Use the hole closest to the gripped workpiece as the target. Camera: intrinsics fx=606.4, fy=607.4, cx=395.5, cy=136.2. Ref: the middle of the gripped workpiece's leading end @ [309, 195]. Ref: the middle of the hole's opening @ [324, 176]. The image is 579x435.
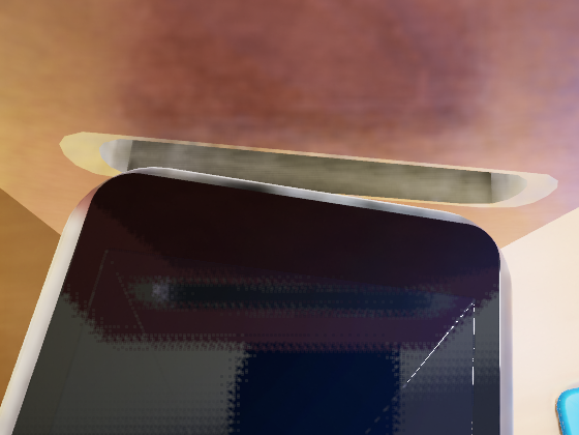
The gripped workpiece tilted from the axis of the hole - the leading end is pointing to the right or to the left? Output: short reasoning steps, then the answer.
Leading end at [309, 195]
20 mm back along its center line: [278, 393]
If it were straight, that would be at [295, 394]
The difference has a component of 16.3 px to the left
At about 10.6 px/mm, that's 16.3 / 10.6 = 1.5 mm
Its rear end leans asin(1.5 / 20) = 4° that way, so its leading end points to the right
Answer: Right
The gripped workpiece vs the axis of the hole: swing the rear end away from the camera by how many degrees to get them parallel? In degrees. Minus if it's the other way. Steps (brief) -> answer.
If it were straight, the gripped workpiece would be seen about 74° from end-on
It's seen about 69° from end-on
Its rear end leans 74 - 69 = 5° nearer to the camera, so its leading end points further from the camera
Answer: 5
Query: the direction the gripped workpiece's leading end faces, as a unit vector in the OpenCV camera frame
[0.08, -0.88, 0.47]
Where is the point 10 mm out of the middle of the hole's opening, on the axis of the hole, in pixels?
[319, 266]
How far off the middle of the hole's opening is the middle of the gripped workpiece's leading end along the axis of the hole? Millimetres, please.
2.5 mm
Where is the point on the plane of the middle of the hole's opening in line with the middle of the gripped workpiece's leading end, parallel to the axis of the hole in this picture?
[311, 174]
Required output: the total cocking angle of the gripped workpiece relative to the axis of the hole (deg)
7
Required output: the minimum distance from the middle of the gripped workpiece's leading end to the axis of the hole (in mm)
1.6
